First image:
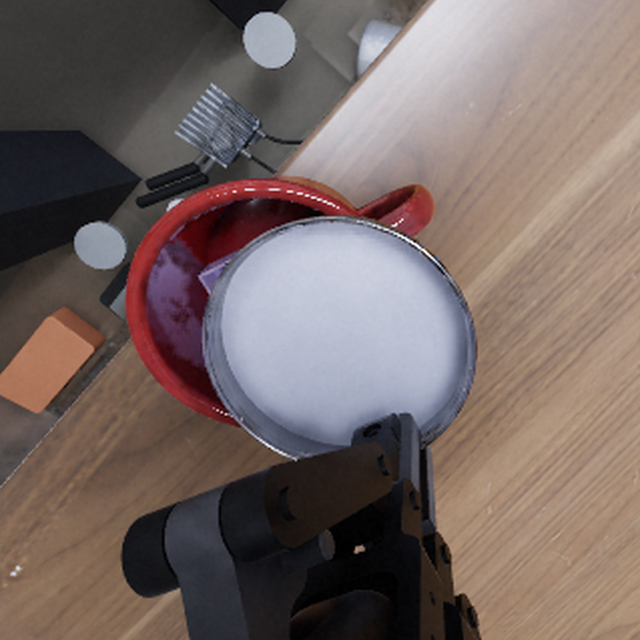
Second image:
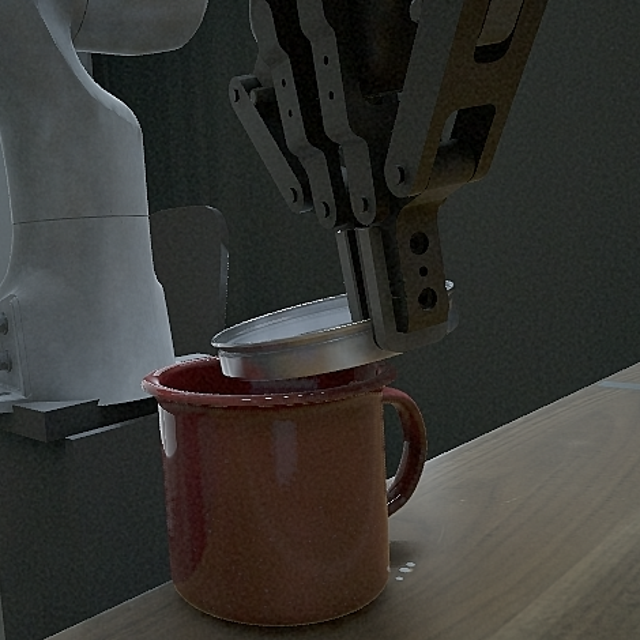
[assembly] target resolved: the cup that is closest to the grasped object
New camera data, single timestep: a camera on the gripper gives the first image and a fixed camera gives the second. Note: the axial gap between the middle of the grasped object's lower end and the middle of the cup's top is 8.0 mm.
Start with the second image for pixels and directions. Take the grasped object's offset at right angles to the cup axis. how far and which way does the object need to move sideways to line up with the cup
25.9 mm left

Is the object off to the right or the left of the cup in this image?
The right

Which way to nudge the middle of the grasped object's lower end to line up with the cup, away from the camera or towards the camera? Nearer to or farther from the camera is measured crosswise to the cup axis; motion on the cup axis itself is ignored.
Away

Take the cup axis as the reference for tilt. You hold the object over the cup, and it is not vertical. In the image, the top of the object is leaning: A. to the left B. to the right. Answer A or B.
A

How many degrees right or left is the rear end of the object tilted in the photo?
10° left.
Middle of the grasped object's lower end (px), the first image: (345, 337)
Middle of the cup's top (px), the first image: (269, 315)
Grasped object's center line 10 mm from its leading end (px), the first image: (340, 350)
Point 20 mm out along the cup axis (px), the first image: (260, 338)
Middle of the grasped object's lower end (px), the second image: (337, 346)
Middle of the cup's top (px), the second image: (266, 369)
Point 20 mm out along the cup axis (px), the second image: (263, 315)
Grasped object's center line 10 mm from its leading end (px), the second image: (331, 319)
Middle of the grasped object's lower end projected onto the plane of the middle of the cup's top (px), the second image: (338, 368)
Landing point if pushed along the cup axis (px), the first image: (345, 328)
